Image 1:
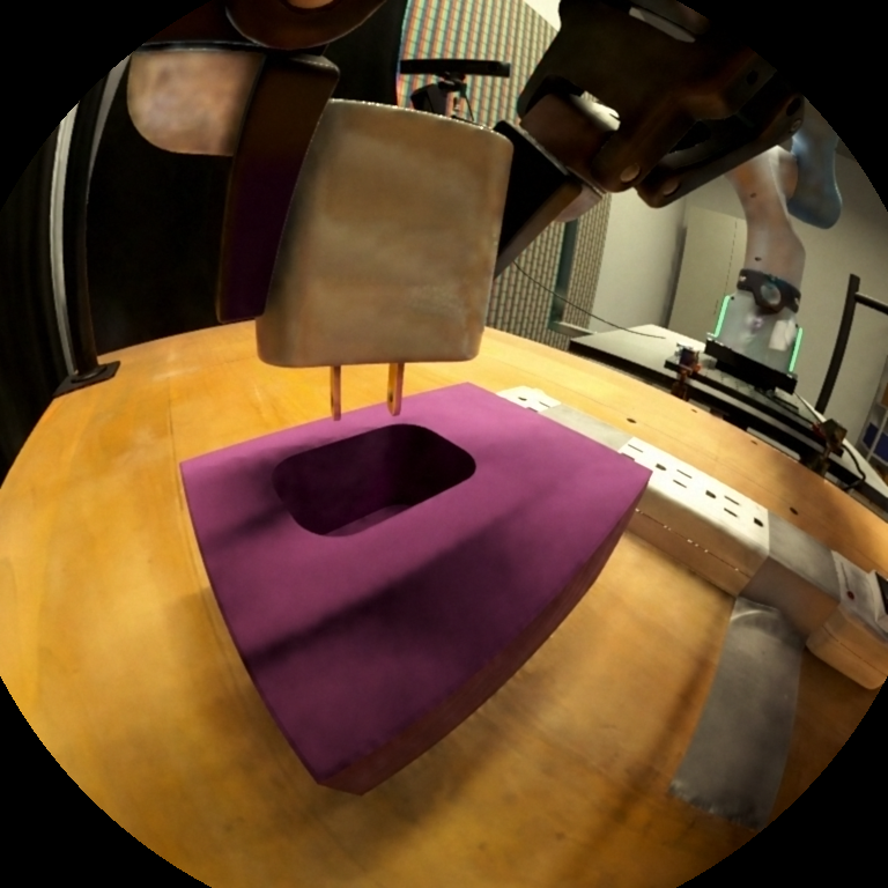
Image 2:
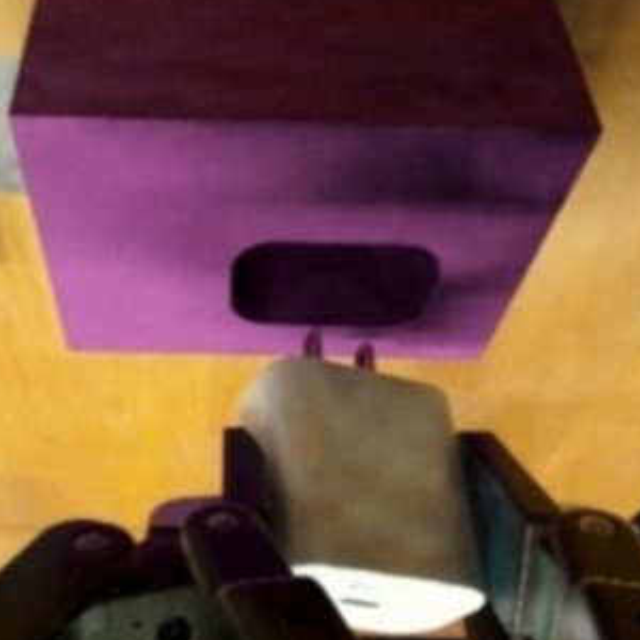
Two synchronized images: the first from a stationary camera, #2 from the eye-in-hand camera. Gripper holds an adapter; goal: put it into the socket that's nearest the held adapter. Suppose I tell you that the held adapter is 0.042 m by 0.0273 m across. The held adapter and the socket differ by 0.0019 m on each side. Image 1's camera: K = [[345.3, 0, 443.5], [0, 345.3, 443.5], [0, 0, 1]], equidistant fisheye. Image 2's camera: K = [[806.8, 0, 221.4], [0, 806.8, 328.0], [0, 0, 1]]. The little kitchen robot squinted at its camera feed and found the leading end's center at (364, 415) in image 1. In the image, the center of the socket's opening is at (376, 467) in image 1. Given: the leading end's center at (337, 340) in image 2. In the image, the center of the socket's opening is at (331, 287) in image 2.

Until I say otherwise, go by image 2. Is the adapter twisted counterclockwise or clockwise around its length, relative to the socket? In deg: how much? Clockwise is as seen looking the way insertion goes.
Clockwise, 20°

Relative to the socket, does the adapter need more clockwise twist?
No.

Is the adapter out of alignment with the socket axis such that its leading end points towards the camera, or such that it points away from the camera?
Away

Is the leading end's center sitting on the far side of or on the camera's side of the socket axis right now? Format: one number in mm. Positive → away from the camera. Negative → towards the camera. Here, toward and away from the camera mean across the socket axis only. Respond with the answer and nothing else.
3

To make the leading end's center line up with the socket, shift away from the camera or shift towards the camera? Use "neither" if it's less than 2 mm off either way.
Towards

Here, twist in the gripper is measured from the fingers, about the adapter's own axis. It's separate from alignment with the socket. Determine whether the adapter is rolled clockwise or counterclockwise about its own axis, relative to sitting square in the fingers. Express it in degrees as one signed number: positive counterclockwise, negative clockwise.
-20
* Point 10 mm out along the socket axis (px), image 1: (376, 428)
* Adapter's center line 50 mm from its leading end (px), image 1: (384, 169)
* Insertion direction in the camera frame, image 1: [-0.10, 0.86, 0.50]
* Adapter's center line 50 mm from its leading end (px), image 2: (356, 561)
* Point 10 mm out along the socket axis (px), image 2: (334, 324)
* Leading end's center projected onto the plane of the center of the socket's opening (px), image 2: (333, 295)
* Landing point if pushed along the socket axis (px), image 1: (365, 462)
